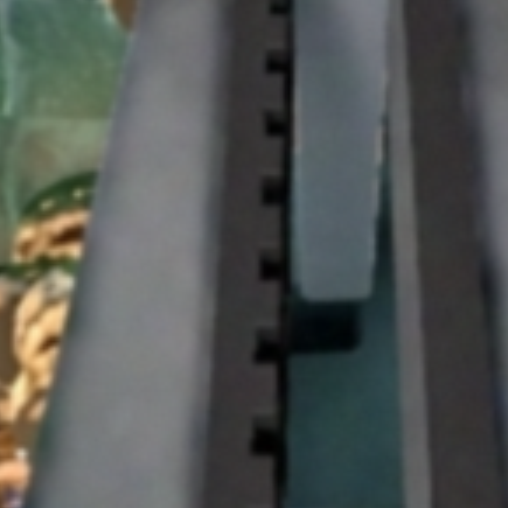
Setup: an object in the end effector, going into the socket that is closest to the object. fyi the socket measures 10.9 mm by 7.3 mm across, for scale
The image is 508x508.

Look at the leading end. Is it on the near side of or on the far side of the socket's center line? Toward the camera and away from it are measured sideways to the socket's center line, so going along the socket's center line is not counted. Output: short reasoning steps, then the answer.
Leading end at (336, 286), socket at (311, 318)
Gap along the axis ≈ 3.6 mm
Pushed straight in, it lands at (335, 298)
Its miss has a component of 19.1 px to the far side
Scale that way ≈ 9.45 px/mm
Offset = 19.1 / 9.45 = 2.0 mm
Answer: Far side

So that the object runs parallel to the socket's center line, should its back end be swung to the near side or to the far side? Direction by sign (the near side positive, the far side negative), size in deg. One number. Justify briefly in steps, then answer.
Leading end at (336, 286)
50 mm back along its center line: (340, 22)
If it were straight, that would be at (343, 38)
The difference has a component of 16.6 px to the far side
At about 11.66 px/mm, that's 16.6 / 11.66 = 1.4 mm
Its back end leans asin(1.4 / 50) = 2° that way, so its leading end points to the near side
Answer: 2

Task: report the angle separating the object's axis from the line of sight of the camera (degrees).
22°

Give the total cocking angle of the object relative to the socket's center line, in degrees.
2°
